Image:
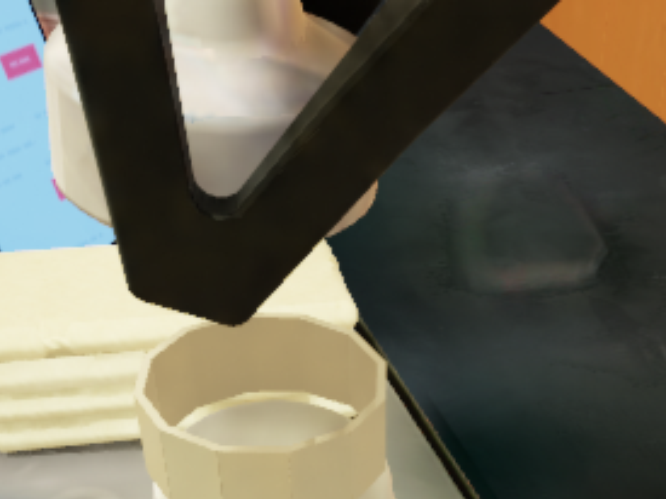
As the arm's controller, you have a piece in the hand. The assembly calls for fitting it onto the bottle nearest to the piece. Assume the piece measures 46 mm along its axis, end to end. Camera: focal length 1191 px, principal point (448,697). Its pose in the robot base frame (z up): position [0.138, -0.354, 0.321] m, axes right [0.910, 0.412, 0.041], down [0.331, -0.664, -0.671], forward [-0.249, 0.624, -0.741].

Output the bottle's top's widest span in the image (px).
253

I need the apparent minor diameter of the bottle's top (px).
141

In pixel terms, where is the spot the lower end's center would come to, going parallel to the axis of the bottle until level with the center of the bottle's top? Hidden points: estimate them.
(236,377)

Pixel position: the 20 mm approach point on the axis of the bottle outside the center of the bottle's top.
(251,254)

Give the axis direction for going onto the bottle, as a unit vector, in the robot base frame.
[0.00, 0.00, -1.00]

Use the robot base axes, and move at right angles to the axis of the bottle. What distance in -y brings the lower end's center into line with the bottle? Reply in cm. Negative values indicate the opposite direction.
-0.19

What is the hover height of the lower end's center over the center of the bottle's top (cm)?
3.03

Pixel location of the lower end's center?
(216,183)

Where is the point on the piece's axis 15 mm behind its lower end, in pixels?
(215,64)

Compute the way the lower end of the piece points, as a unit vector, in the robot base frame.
[-0.07, -0.06, -1.00]

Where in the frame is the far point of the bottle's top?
(255,311)

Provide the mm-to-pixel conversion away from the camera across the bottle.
3.6

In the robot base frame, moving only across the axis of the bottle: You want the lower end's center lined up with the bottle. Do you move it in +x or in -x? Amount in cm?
0.34 cm +x

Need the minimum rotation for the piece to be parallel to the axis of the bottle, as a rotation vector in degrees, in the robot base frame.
[4, -4, 0]

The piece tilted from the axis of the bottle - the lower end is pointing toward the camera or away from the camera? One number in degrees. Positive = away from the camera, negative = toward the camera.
-1

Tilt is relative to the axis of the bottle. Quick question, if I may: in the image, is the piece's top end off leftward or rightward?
It is off 5° rightward.

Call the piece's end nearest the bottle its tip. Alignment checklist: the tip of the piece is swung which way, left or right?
left

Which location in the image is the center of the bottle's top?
(262,377)

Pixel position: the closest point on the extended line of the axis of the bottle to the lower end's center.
(245,183)

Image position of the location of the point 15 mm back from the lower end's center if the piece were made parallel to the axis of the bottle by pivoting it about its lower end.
(204,65)

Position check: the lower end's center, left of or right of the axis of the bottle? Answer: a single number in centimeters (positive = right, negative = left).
-0.39

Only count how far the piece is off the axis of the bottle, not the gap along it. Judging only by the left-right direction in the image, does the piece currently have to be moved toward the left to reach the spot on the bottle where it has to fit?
No
